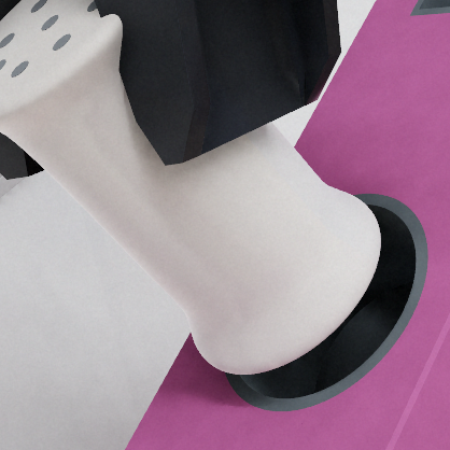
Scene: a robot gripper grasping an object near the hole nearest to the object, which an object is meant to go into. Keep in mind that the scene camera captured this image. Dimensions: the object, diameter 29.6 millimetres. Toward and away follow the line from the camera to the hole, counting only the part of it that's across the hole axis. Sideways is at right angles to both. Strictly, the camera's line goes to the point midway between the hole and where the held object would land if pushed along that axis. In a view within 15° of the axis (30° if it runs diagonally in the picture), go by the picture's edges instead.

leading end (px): (289, 284)
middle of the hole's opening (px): (320, 297)
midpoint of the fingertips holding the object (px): (164, 137)
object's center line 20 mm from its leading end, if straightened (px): (195, 200)
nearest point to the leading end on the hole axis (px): (301, 280)
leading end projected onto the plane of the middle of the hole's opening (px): (307, 301)
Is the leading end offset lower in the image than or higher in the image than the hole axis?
lower
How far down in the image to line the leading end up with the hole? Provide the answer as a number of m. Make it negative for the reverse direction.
-0.002
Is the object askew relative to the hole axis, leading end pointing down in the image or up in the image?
down
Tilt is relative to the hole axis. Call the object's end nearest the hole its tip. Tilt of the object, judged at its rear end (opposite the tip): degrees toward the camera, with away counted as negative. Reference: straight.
-3°
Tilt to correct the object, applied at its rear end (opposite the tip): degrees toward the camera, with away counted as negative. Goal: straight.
3°
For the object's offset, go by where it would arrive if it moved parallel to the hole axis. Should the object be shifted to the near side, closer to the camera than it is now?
Yes
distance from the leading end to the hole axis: 0.002 m
